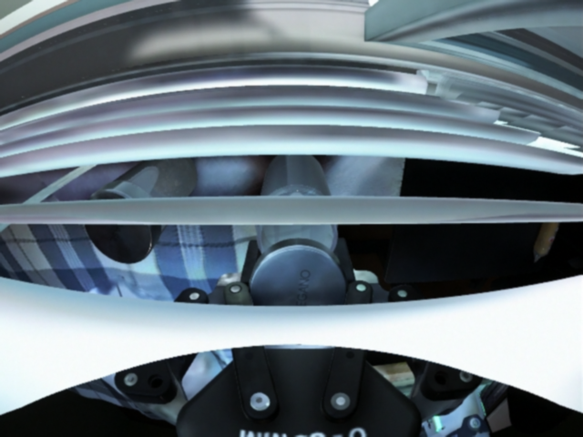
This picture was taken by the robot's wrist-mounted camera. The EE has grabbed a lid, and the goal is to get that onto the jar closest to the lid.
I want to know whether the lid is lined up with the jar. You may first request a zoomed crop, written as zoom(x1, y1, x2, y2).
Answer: zoom(150, 150, 390, 390)
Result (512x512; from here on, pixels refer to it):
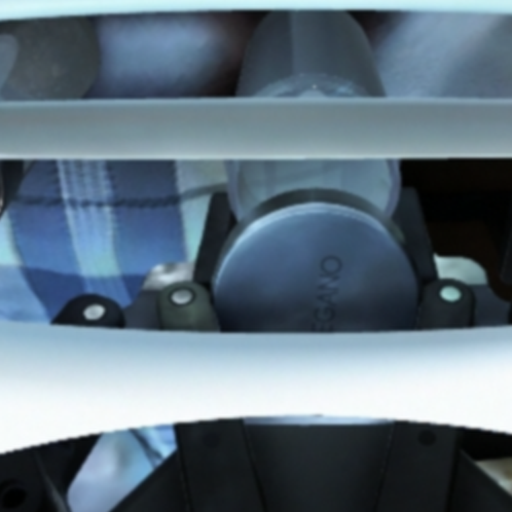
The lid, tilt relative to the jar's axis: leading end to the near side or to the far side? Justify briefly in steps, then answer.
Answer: If it were straight, the lid would be seen about 40° from end-on
It's seen about 24° from end-on
Its back end leans 40 - 24 = 16° to the near side, so its leading end points to the far side
Final answer: far side
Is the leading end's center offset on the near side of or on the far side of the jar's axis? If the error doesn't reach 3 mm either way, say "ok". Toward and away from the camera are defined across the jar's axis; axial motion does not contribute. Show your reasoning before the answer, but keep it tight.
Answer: Leading end at (315, 280), jar at (314, 189)
Gap along the axis ≈ 8.0 mm
Pushed straight on, it lands at (314, 259)
Its miss has a component of 70.0 px to the far side
Scale that way ≈ 3.6 px/mm
Offset = 70.0 / 3.6 = 19.4 mm
Final answer: far side
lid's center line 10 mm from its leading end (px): (316, 300)
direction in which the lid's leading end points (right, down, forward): [0.00, -0.21, 0.98]
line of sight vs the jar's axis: 31°
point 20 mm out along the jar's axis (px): (316, 243)
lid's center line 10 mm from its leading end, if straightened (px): (316, 310)
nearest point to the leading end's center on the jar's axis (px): (314, 208)
